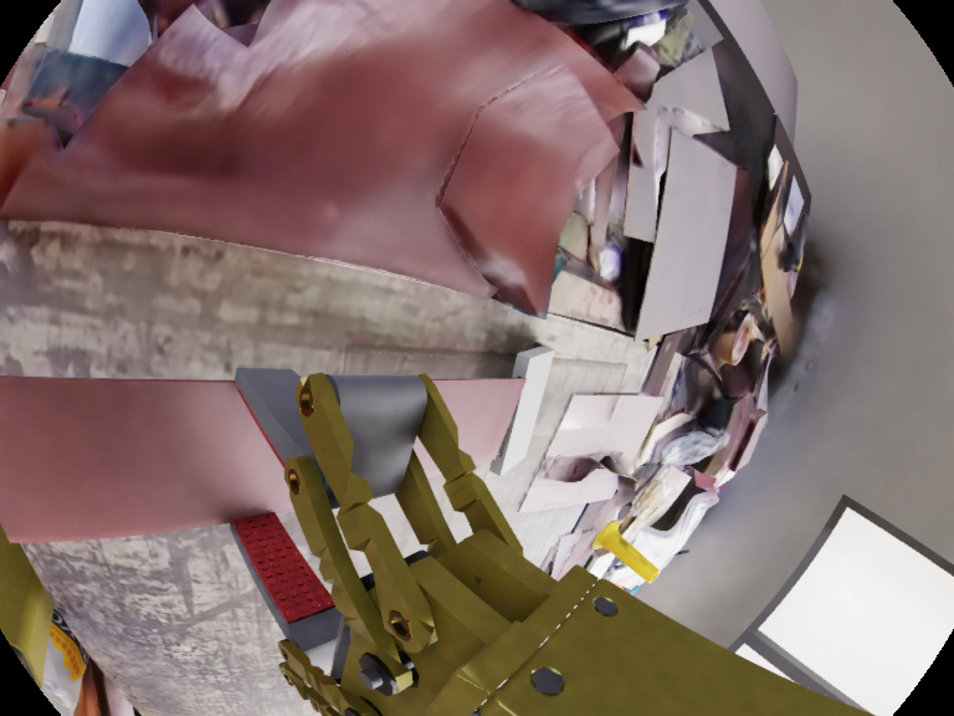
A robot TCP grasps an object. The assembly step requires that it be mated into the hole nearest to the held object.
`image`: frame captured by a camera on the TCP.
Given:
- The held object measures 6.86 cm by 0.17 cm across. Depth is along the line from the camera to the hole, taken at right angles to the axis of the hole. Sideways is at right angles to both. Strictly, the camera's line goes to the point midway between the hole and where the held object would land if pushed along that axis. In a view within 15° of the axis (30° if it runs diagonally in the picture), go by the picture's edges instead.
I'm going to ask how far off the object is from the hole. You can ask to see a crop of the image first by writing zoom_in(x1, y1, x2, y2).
zoom_in(100, 196, 620, 716)
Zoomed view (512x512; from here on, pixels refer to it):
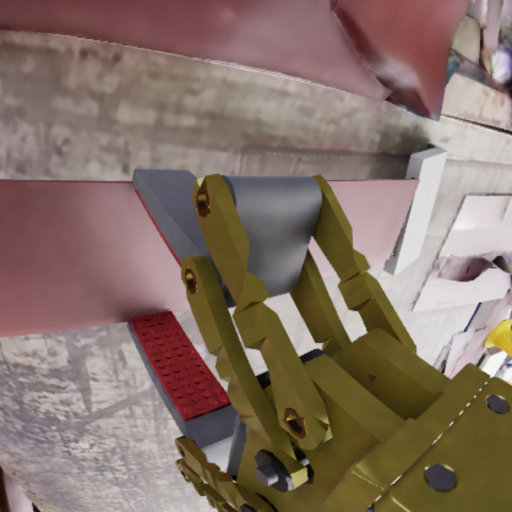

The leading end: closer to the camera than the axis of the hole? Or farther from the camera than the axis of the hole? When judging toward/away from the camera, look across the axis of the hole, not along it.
Closer

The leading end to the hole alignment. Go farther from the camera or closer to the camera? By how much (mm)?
Farther, 5.8 mm

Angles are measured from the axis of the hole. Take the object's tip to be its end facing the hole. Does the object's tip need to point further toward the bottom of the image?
No

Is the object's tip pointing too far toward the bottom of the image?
Yes

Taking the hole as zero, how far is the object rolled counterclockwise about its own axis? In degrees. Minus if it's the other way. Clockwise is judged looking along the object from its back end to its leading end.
-4
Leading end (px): (404, 220)
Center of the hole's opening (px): (403, 219)
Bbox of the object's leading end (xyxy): [387, 178, 421, 258]
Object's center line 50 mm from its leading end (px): (362, 227)
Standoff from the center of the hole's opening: 8.2 mm
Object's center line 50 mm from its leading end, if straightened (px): (365, 242)
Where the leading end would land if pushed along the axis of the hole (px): (409, 217)
